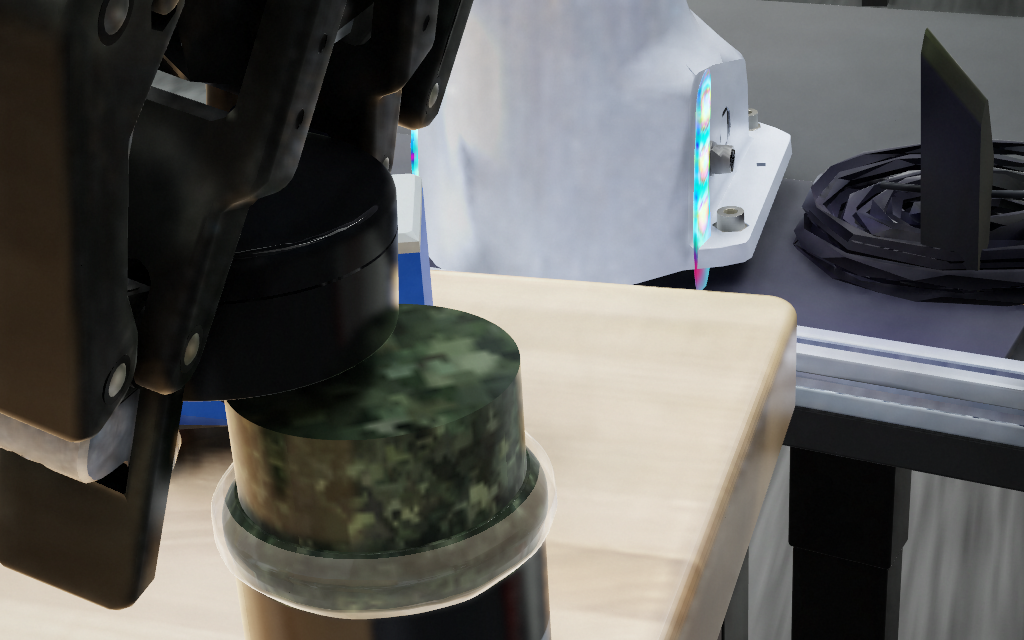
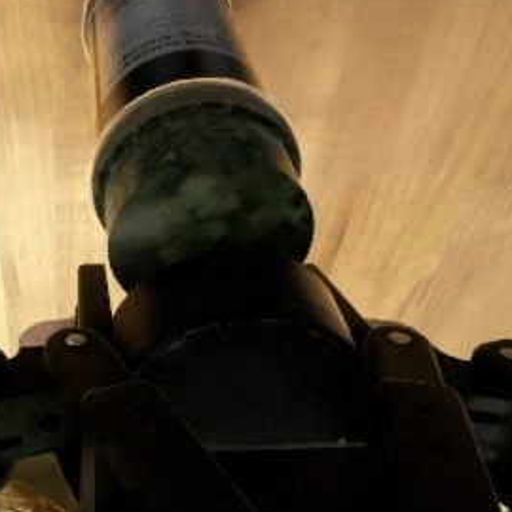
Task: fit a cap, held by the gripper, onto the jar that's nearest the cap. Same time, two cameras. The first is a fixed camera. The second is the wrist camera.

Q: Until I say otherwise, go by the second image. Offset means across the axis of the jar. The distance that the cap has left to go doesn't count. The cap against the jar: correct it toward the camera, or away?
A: toward the camera
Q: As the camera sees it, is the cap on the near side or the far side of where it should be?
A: the far side
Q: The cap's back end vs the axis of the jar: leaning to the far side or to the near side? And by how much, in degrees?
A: 4 degrees to the near side
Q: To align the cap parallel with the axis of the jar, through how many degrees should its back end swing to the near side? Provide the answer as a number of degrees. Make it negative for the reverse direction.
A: -4
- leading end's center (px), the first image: (218, 315)
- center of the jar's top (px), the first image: (371, 366)
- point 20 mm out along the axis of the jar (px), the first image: (358, 233)
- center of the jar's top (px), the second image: (209, 246)
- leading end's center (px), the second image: (220, 343)
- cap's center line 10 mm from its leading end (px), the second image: (228, 377)
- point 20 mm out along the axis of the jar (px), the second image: (227, 317)
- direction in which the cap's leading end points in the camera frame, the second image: [-0.01, -0.64, 0.77]
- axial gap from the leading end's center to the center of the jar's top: 7.8 mm
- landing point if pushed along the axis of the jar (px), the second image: (214, 317)
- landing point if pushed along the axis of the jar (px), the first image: (225, 366)
